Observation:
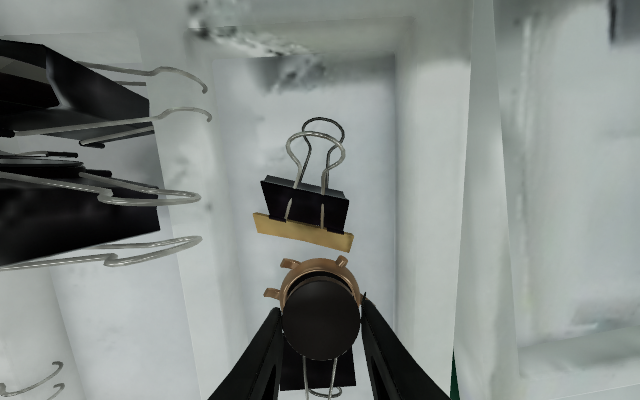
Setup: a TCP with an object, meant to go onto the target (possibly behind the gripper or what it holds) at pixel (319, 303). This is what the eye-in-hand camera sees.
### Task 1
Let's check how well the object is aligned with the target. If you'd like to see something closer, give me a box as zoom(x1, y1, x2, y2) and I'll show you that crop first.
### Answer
zoom(250, 240, 410, 400)
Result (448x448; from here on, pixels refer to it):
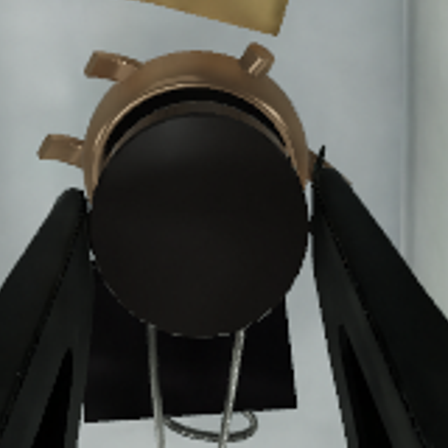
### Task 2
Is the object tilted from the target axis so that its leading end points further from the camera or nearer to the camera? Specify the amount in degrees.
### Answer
11° further
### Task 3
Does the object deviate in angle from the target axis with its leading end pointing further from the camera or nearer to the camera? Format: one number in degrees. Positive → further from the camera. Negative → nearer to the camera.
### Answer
+11
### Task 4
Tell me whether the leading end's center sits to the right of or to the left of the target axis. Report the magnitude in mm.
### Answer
0.6 mm right
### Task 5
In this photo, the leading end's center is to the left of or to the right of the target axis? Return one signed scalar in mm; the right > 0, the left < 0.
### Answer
+0.6
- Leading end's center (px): (199, 203)
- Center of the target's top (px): (195, 177)
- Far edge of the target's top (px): (196, 276)
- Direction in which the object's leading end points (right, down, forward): [0.01, 0.04, 1.00]
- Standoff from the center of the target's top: 6.5 mm
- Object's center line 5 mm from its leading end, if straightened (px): (199, 224)
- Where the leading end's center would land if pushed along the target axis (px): (198, 178)
